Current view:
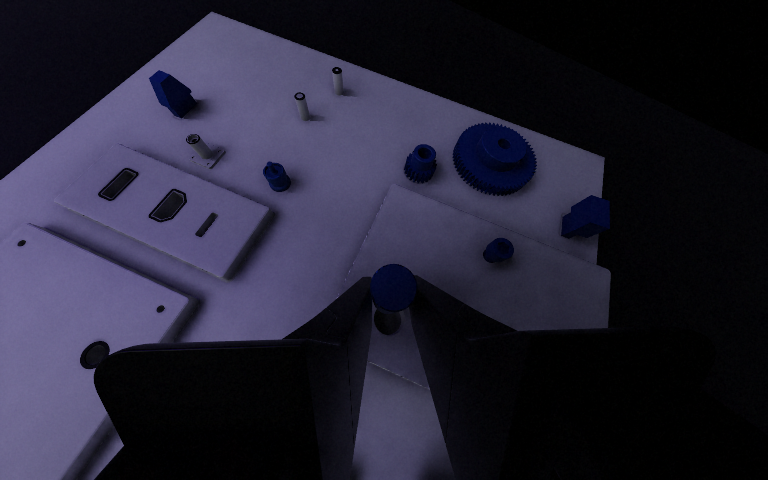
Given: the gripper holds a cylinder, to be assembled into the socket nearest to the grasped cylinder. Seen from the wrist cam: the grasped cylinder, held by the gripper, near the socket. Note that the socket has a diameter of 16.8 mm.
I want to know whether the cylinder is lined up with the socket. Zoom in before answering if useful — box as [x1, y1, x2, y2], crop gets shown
[300, 230, 430, 360]
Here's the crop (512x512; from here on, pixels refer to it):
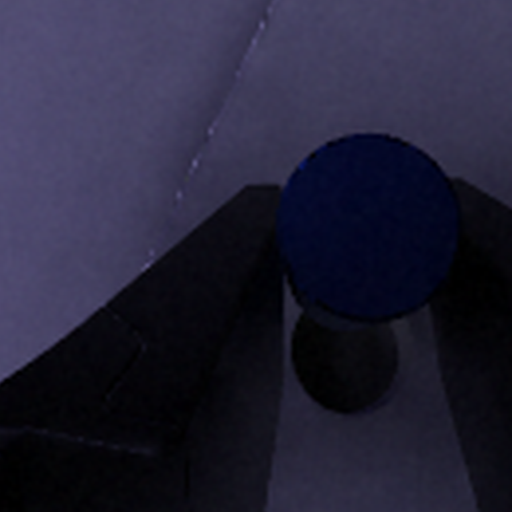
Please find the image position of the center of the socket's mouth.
[352, 348]
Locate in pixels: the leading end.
[346, 268]
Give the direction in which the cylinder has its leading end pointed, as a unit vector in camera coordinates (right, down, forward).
[-0.02, 0.31, 0.95]
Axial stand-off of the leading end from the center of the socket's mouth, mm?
Hard to tell from nearly end-on: roughly 0 to 9 mm. A look from the side would help.
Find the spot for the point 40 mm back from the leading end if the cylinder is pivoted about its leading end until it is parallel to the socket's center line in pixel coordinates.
[387, 216]
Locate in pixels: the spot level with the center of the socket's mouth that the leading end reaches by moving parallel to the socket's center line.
[342, 274]
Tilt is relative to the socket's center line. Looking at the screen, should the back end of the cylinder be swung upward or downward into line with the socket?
upward
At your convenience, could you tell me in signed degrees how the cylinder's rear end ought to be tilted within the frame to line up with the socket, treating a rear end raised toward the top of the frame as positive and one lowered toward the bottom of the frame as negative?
+3°
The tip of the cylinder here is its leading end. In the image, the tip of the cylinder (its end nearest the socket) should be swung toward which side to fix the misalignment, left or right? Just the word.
left
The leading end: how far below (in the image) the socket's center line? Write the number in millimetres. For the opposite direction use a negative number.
-9.9
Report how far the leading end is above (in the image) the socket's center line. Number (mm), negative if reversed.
9.9
